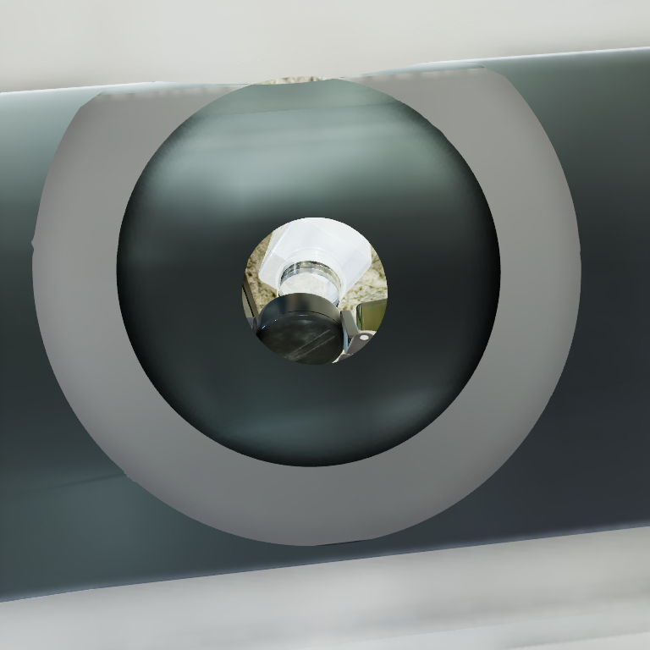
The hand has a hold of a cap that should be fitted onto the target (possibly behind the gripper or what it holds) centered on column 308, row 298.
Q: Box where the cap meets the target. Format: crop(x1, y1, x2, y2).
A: crop(220, 200, 380, 360)
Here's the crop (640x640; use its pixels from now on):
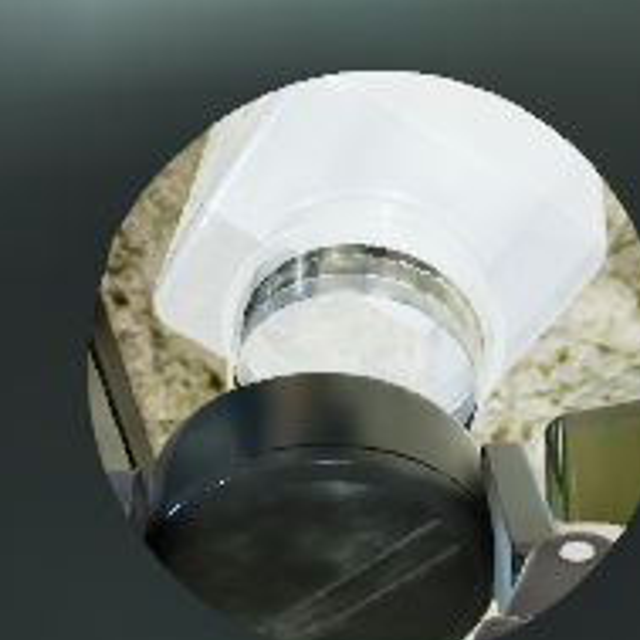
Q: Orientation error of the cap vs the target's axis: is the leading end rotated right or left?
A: Left
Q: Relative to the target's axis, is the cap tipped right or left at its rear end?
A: Right
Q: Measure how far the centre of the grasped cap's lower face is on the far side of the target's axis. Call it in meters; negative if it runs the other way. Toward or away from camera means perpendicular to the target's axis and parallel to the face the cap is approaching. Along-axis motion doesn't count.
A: -0.0065
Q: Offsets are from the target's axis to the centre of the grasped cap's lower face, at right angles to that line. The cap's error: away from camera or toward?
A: Toward the camera.
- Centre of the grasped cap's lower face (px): (320,498)
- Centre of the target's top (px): (355,394)
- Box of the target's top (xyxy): [226, 285, 486, 488]
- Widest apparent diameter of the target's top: 262 px
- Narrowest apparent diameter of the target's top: 199 px
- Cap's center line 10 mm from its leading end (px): (322,543)
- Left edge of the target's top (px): (225,374)
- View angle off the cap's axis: 46°
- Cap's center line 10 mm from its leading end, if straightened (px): (313,543)
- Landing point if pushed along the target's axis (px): (342,365)
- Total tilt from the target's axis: 8°
